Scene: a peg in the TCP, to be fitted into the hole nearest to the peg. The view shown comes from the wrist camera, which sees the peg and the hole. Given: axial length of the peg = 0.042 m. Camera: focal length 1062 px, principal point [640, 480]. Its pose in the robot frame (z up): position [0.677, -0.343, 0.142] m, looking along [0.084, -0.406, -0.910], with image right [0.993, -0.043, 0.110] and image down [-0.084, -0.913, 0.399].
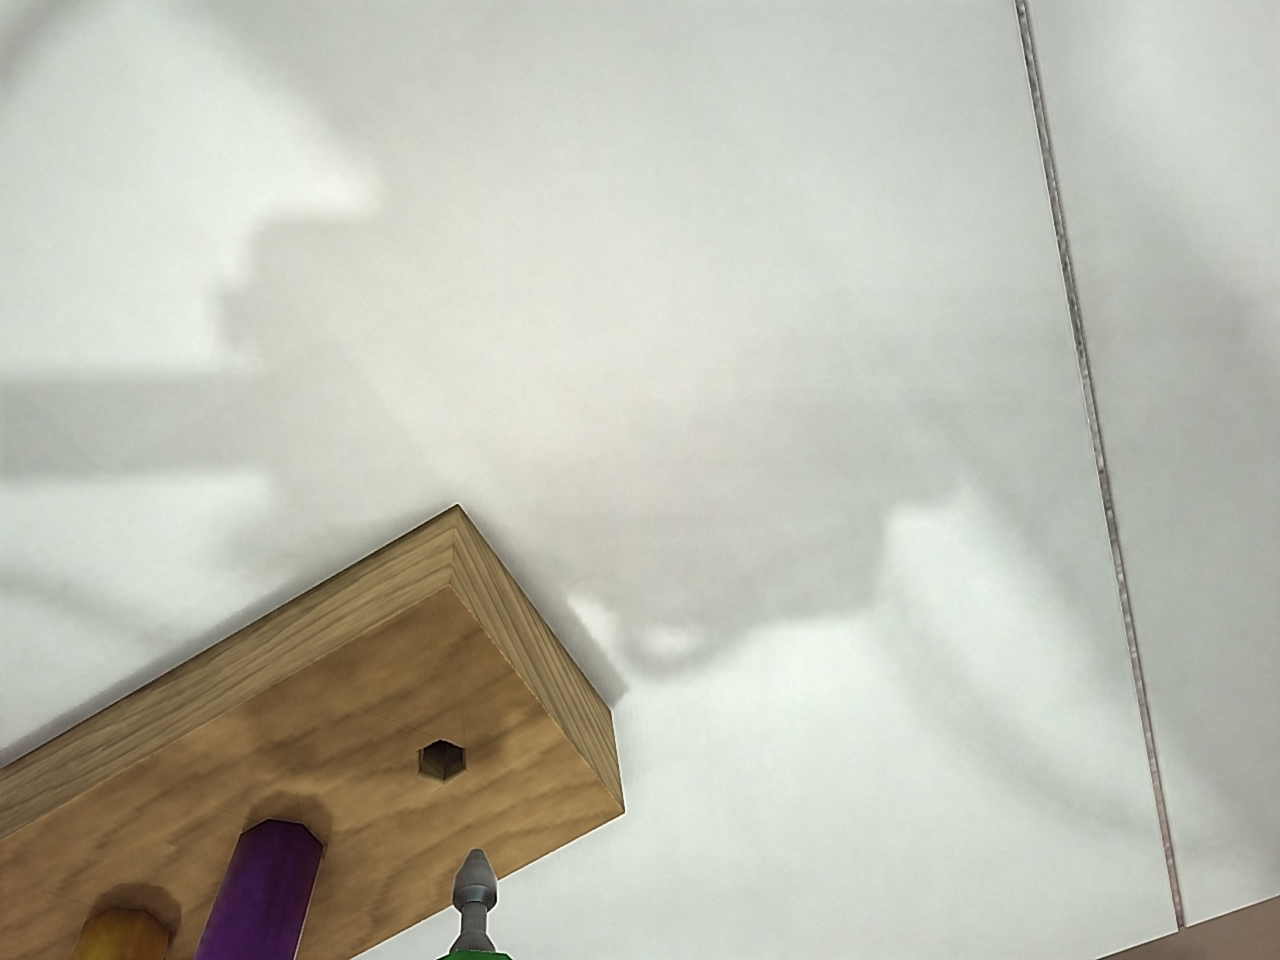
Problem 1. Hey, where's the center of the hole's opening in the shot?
[441, 761]
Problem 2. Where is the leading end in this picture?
[476, 852]
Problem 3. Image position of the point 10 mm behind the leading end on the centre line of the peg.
[473, 931]
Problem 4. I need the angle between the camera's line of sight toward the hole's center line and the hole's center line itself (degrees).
38.3
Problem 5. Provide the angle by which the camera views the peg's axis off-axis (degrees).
48.9
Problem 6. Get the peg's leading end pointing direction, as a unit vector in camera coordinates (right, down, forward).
[-0.10, -0.50, 0.86]
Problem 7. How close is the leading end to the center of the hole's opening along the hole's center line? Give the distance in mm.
26.1 mm
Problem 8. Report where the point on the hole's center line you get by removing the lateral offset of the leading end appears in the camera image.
[427, 912]
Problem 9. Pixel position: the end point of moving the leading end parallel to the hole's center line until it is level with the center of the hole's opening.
[482, 709]
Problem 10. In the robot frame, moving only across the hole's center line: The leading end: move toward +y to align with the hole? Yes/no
No
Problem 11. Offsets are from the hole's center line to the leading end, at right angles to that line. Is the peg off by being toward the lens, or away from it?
Toward the lens, 8.7 mm.
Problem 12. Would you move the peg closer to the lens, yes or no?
No
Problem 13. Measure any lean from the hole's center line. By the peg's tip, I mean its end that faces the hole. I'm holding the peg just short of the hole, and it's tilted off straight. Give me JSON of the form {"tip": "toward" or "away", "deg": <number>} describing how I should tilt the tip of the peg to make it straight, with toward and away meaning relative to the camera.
{"tip": "away", "deg": 6.2}
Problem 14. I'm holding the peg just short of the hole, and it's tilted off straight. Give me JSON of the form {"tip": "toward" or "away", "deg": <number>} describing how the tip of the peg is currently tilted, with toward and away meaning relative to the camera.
{"tip": "toward", "deg": 6.2}
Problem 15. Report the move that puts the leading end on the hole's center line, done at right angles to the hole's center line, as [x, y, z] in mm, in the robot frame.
[-6.3, -7.7, 0.0]
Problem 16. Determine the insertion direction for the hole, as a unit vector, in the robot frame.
[0.00, 0.00, -1.00]
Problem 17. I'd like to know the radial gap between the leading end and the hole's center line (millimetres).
10.0
